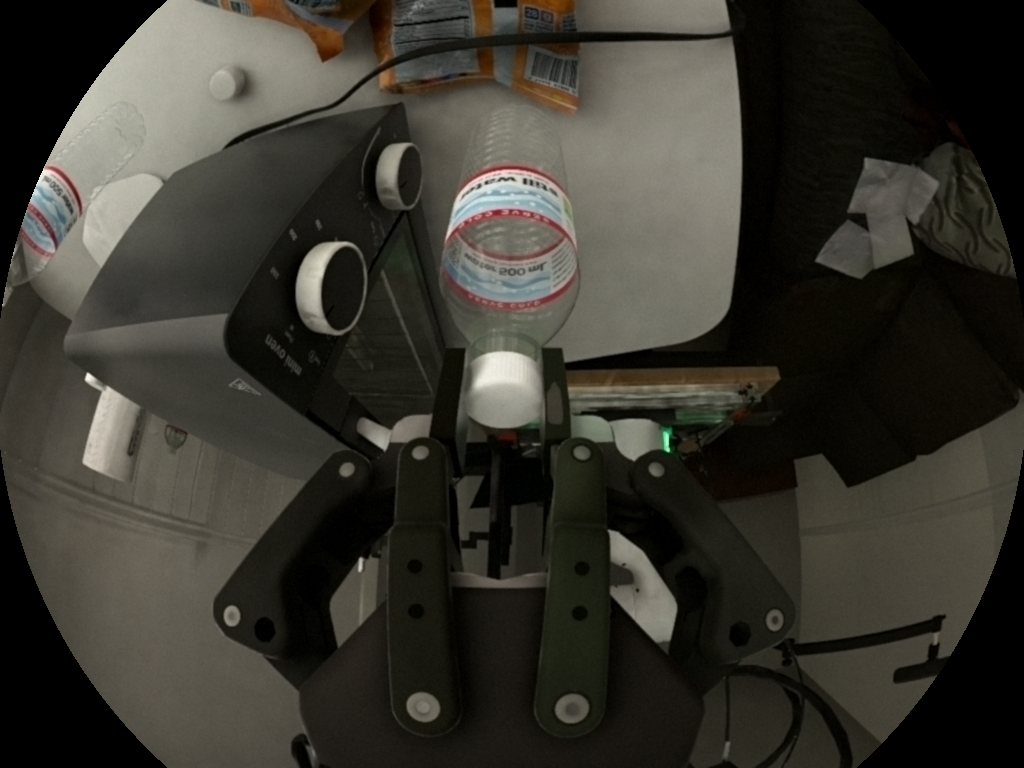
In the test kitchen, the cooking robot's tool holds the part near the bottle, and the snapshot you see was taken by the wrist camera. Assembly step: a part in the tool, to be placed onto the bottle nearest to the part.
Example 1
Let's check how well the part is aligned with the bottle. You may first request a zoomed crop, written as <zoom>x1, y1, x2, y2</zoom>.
<zoom>400, 290, 600, 490</zoom>
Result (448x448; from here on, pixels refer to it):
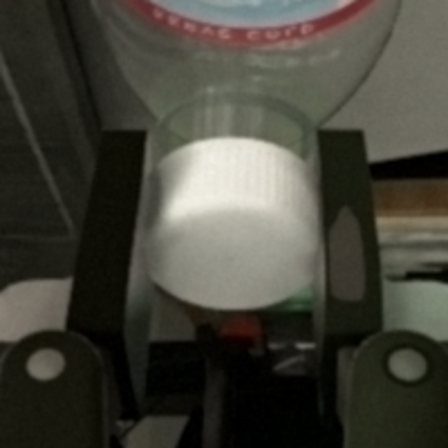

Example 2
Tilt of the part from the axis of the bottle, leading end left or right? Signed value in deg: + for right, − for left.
-1

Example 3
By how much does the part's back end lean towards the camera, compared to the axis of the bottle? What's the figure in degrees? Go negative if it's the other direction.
+15

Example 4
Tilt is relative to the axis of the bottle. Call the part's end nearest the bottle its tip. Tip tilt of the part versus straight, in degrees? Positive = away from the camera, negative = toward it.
+15°

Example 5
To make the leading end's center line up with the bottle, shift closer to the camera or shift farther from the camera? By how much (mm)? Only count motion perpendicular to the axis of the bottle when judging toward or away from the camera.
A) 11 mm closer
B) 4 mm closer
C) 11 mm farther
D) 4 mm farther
C

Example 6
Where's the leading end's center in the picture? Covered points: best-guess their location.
[233, 202]

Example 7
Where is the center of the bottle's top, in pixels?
[236, 142]

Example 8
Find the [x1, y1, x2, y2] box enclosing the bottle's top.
[156, 97, 317, 179]

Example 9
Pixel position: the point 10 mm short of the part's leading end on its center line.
[231, 255]

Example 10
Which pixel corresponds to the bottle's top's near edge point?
[238, 97]

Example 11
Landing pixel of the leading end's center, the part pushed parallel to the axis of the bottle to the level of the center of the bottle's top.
[237, 106]

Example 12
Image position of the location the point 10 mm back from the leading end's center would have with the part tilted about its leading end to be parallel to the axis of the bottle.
[230, 263]

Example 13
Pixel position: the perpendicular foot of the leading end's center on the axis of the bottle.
[232, 232]

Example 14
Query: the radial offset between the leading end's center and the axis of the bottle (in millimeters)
11 mm
